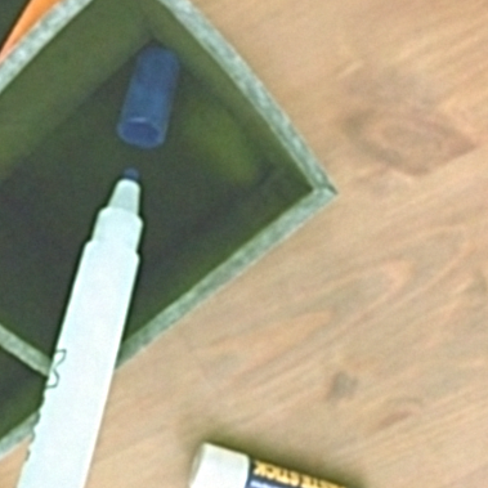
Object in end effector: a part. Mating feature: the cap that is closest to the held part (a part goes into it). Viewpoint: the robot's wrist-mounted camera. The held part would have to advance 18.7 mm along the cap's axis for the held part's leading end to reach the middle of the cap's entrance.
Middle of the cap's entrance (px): [140, 133]
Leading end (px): [132, 171]
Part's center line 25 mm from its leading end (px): [114, 241]
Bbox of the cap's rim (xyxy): [121, 121, 159, 145]
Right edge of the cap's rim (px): [159, 138]
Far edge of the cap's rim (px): [137, 144]
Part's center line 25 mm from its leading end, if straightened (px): [113, 243]
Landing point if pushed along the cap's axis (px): [144, 124]
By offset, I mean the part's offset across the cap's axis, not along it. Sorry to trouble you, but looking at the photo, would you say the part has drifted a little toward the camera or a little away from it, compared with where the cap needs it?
toward
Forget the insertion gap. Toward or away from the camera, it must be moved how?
Away from the camera
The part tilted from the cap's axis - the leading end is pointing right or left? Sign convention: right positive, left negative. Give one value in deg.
-1
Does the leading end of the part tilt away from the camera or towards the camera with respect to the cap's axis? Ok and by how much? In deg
3° away
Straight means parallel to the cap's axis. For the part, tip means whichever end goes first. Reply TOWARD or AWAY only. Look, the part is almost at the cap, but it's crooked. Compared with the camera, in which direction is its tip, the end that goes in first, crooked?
AWAY
